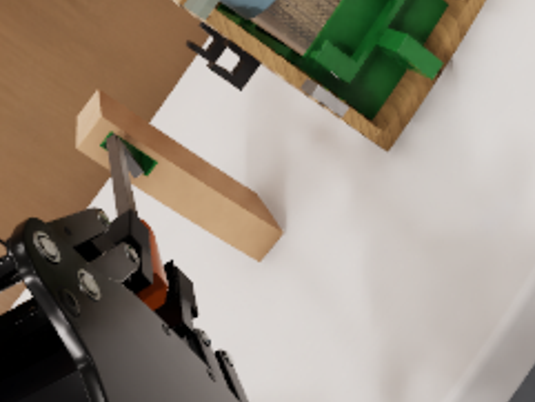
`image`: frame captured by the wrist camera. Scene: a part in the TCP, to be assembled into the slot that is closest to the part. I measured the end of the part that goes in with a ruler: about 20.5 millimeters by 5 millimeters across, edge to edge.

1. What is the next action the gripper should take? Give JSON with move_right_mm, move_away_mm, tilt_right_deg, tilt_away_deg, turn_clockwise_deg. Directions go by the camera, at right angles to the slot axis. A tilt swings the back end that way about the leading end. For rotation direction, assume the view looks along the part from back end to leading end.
{"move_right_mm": 1.9, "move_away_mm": 1.2, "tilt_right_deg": 0, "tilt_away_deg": 1, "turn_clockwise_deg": -18}
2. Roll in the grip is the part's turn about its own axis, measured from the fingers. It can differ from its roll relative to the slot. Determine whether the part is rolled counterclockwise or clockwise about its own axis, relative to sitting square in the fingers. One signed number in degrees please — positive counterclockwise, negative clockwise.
0
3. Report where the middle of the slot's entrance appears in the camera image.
(129, 154)
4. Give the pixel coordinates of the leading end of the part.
(124, 154)
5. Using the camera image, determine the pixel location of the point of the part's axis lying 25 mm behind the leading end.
(128, 172)
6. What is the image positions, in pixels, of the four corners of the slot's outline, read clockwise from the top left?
(112, 132), (155, 161), (145, 174), (102, 146)
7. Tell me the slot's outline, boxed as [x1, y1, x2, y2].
[102, 132, 155, 174]
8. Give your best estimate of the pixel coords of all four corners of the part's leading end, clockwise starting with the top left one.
(105, 139), (115, 132), (143, 168), (133, 175)
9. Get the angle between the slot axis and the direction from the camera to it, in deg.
19
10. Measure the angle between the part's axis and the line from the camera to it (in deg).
18
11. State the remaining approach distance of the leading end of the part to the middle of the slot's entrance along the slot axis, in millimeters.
Can't tell exactly from this far: probably 0 to 12 mm. A closer look would help.
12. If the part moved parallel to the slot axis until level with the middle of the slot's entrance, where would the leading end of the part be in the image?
(124, 152)
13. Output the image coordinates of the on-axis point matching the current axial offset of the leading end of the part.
(129, 155)
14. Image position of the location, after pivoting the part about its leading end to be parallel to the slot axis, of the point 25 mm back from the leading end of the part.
(128, 174)
